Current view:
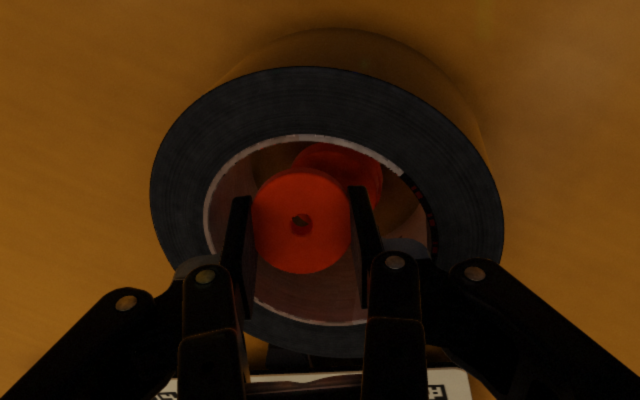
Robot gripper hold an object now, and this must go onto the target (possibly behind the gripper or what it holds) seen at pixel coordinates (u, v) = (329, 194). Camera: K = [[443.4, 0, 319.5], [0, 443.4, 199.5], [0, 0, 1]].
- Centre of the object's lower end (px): [302, 216]
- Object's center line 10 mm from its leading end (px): [301, 225]
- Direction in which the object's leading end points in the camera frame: [-0.03, -0.27, 0.96]
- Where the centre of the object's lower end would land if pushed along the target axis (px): [310, 192]
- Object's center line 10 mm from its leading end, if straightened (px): [295, 233]

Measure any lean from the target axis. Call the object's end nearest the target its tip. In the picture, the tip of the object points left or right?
left

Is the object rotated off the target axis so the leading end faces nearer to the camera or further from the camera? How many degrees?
Further, 20°
